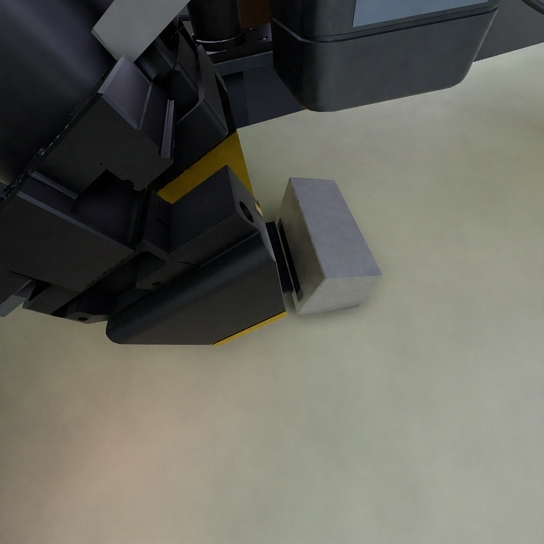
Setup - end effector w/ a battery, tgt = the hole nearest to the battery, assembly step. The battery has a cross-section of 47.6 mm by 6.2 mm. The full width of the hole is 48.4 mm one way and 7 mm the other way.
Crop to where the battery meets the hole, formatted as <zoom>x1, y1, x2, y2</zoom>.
<zoom>250, 210, 390, 350</zoom>
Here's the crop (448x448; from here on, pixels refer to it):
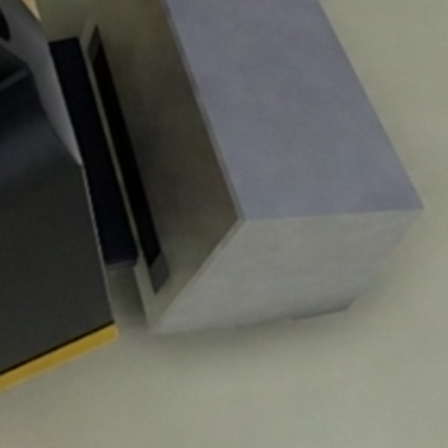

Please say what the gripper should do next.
Tilt the battery's rear end 10° toward the top of the picture and 12° toward the viewer, pivoting on its leading end. Roll it 7° anticlockwise, as seen from its rear end. Shift the battery 0.6 mm toward the bottom of the picture and 0.9 mm toward the viewer. Then guide it straight in.

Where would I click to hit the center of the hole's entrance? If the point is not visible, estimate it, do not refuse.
[123, 148]

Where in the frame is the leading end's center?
[107, 145]

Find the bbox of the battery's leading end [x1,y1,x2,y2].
[78, 34, 140, 267]

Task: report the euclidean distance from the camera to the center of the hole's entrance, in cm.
13.9 cm

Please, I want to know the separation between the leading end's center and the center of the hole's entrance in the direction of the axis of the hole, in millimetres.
2.9

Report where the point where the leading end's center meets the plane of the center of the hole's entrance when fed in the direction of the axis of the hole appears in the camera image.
[121, 144]
